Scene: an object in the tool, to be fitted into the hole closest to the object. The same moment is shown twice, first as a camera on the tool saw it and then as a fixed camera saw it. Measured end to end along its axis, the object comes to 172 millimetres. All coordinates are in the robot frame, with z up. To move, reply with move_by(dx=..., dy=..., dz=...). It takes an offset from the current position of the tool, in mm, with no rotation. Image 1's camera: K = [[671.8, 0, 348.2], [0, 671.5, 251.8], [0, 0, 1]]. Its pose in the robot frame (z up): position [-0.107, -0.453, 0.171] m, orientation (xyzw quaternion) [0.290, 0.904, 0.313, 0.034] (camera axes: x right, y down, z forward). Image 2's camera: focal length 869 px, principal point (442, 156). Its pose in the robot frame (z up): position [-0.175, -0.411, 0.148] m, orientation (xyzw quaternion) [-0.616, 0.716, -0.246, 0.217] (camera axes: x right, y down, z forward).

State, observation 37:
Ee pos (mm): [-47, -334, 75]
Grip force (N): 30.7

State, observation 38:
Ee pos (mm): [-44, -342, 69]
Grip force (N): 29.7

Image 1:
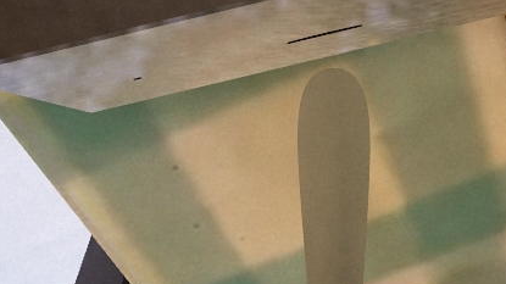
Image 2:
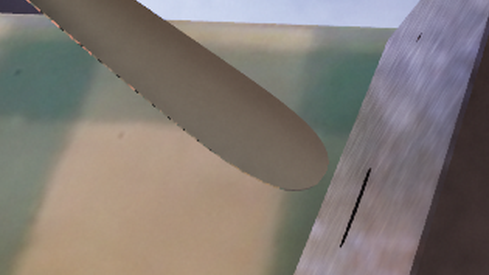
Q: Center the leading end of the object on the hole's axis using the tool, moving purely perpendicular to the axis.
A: move_by(dx=1, dy=1, dz=-2)
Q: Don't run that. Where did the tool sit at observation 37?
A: [-47, -334, 75]
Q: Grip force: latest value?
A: 29.7 N
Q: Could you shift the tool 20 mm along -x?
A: move_by(dx=-20, dy=0, dz=0)
